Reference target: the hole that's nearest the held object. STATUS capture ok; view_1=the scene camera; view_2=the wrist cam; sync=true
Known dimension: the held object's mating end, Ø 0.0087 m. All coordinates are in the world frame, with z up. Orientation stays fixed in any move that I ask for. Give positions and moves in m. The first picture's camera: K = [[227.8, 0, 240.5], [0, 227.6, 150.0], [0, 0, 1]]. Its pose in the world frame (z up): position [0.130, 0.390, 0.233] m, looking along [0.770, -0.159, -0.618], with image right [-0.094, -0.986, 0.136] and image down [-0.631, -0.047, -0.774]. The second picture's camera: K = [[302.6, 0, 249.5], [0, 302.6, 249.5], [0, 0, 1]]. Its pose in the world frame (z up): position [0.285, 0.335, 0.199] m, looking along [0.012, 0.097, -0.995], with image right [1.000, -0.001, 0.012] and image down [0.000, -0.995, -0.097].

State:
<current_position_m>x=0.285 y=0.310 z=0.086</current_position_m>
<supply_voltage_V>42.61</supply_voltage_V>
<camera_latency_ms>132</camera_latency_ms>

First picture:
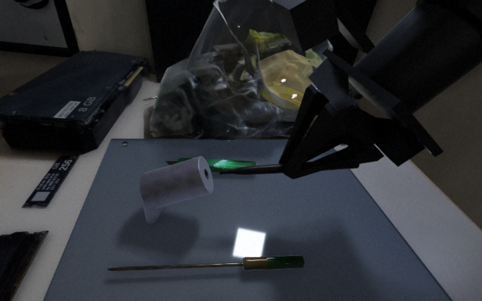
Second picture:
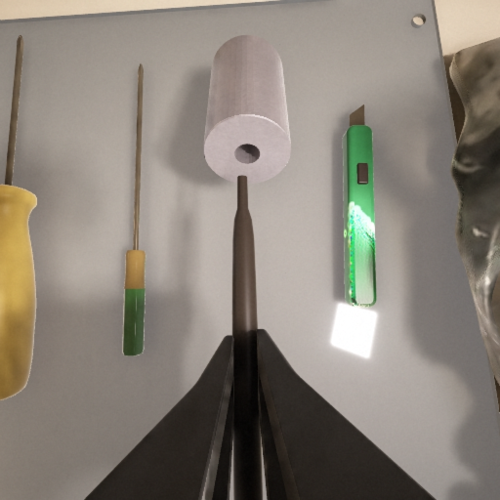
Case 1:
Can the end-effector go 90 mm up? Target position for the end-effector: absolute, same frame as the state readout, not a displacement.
x=0.285 y=0.310 z=0.176
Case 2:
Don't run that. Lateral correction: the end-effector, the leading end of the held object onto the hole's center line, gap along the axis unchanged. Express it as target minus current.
x=0.002 y=0.000 z=0.000
